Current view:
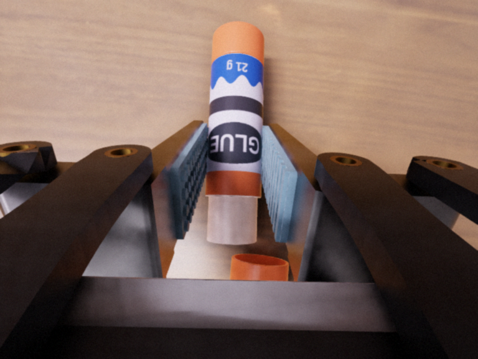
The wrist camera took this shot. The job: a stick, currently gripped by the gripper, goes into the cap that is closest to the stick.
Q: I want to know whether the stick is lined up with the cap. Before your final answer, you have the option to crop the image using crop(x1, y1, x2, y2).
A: crop(100, 40, 370, 310)
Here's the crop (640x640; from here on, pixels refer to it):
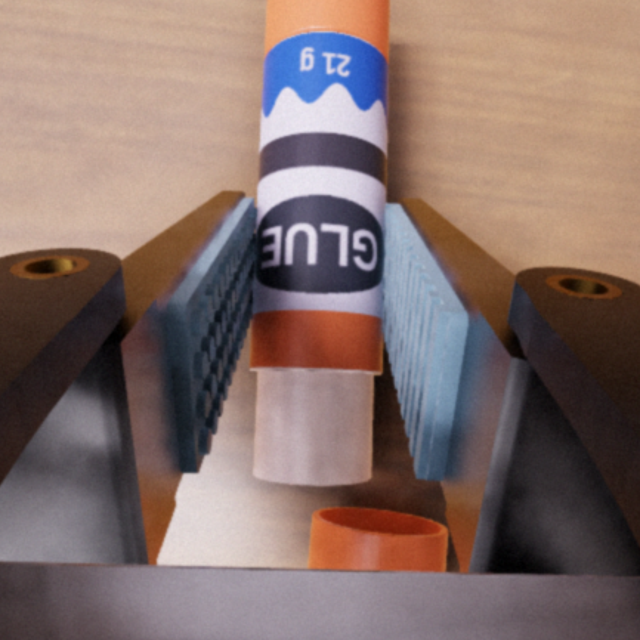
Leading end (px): (312, 475)
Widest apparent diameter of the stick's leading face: 117 px
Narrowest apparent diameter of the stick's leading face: 19 px
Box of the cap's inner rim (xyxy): [320, 508, 441, 535]
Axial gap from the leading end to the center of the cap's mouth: 7.2 mm
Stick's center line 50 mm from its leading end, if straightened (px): (337, 229)
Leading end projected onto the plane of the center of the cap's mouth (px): (308, 513)
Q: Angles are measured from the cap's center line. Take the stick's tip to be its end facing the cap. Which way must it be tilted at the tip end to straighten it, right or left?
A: left
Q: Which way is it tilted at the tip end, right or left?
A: right
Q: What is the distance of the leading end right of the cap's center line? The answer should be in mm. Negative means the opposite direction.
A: -13.8
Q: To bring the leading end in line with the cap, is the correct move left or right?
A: Right
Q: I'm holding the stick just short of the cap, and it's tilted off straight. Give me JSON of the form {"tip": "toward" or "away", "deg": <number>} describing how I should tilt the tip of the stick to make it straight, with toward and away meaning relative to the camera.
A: {"tip": "toward", "deg": 3}
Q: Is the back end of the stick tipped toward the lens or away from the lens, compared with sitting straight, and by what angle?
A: Toward the lens, 3°
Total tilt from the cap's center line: 5°
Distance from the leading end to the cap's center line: 13.8 mm
